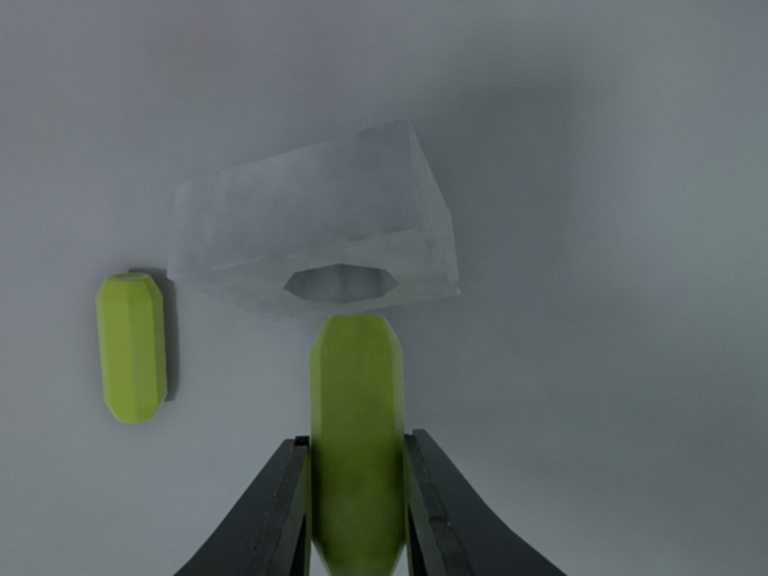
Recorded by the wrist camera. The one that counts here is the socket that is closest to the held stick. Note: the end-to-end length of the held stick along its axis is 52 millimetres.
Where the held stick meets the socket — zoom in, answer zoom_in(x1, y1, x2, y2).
zoom_in(170, 136, 610, 576)
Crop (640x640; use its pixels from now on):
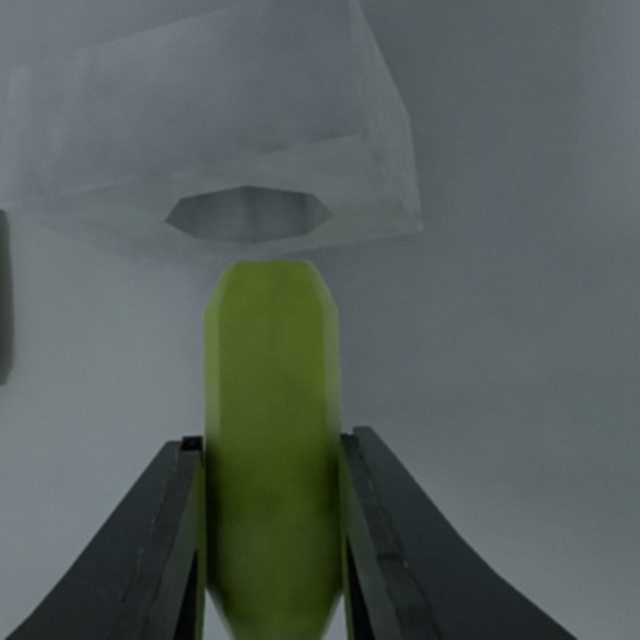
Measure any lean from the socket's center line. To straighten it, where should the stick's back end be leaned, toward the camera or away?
It should be leaned toward the camera.
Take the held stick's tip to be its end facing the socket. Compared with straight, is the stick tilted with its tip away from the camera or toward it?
It's tilted with its tip toward the camera.
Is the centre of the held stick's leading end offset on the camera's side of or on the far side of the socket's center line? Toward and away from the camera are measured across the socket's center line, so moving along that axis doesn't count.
Far side
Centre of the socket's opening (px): (250,218)
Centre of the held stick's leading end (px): (269,263)
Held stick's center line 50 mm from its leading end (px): (278,619)
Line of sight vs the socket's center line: 70 degrees
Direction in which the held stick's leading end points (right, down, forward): [-0.03, -0.99, 0.14]
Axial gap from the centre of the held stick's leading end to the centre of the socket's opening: 6 mm
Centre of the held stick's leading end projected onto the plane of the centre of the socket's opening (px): (268,227)
